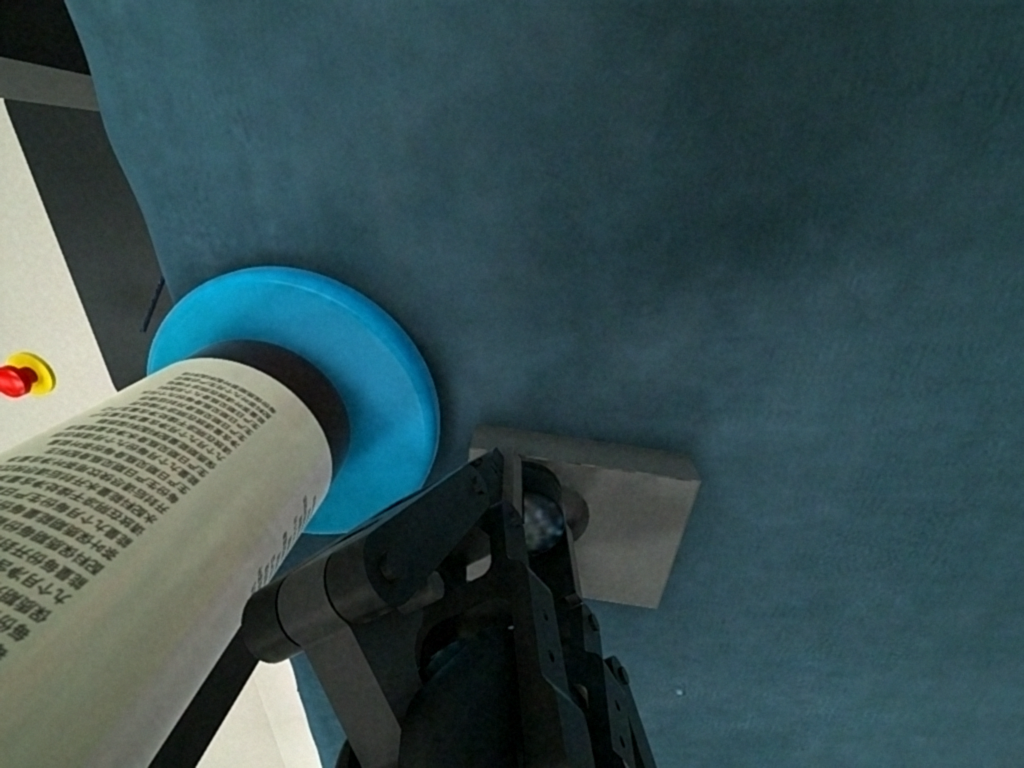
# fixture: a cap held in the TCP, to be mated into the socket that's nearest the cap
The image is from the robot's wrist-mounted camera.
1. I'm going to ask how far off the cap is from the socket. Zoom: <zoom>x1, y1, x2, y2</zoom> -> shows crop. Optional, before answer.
<zoom>430, 380, 640, 590</zoom>
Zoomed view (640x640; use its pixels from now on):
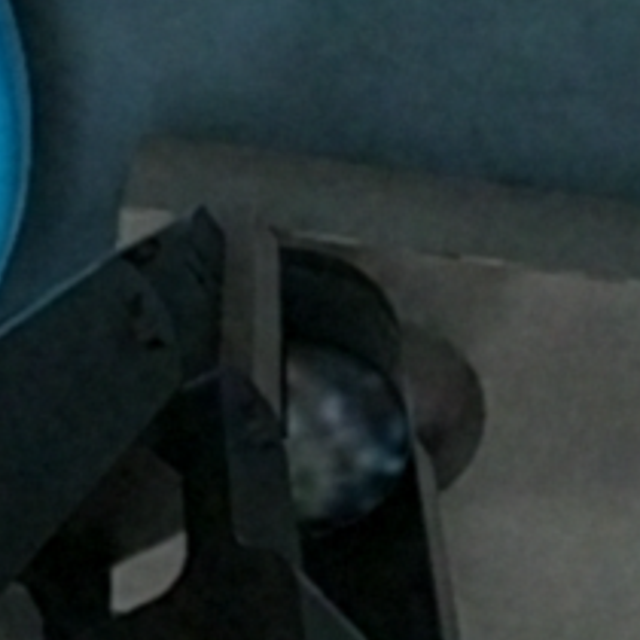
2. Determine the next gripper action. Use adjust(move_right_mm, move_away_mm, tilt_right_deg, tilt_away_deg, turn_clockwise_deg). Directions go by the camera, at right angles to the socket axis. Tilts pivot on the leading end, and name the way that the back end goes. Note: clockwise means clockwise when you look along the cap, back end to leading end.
adjust(10.3, 11.9, -2, -1, 0)
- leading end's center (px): (282, 344)
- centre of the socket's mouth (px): (359, 417)
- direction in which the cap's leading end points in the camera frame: [0.04, -0.42, 0.91]
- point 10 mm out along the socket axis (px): (358, 470)
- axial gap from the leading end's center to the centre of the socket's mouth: 1.5 mm
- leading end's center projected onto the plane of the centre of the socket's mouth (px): (283, 337)
